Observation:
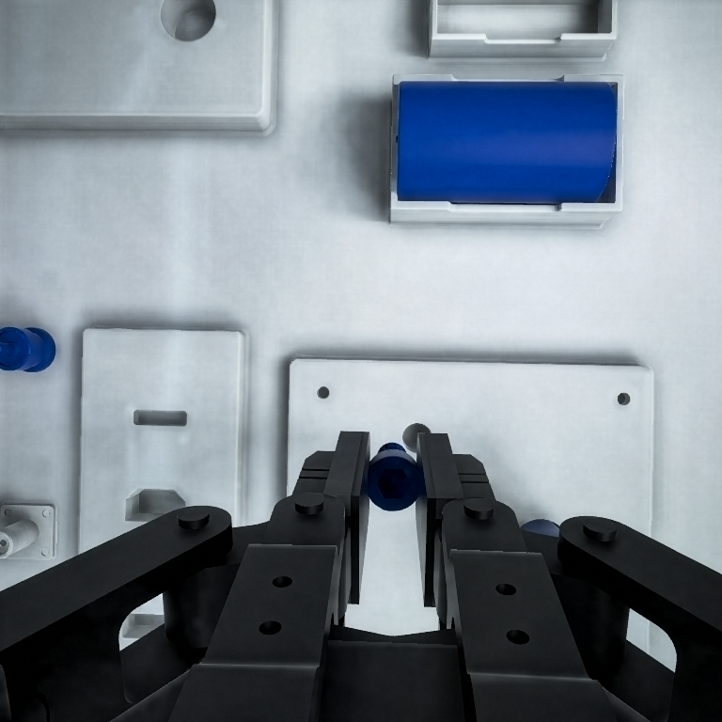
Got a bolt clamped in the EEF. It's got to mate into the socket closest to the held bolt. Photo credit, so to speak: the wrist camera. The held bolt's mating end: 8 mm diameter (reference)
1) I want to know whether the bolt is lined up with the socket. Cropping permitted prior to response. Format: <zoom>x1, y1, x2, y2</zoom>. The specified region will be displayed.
<zoom>340, 380, 490, 530</zoom>
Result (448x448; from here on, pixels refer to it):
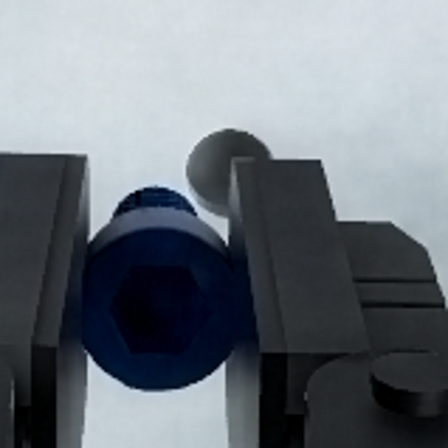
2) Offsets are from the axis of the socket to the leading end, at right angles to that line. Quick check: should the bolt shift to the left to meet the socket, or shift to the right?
It should shift to the right.
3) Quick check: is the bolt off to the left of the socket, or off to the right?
It's off to the left.
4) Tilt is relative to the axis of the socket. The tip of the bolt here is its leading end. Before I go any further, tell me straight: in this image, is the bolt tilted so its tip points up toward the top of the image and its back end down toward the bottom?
Yes
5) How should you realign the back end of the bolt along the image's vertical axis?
Tilt it up
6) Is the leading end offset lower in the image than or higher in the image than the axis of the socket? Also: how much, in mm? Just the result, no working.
Lower, 2.2 mm
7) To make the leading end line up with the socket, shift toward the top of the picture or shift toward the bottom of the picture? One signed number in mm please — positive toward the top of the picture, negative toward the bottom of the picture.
2.2
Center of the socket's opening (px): (230, 173)
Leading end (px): (154, 230)
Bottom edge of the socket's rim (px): (230, 217)
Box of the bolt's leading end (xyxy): [108, 185, 201, 276]
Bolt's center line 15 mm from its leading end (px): (156, 269)
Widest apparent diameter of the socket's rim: 88 px
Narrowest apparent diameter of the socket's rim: 85 px
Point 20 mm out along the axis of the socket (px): (238, 197)
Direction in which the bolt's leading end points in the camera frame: [0.04, -0.07, 1.00]
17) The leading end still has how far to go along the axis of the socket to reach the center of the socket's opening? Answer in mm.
Can't tell exactly from nearly end-on: probably 14 to 35 mm. A look from the side would settle it.
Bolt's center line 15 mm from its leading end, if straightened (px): (155, 256)
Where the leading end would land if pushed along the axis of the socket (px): (154, 195)
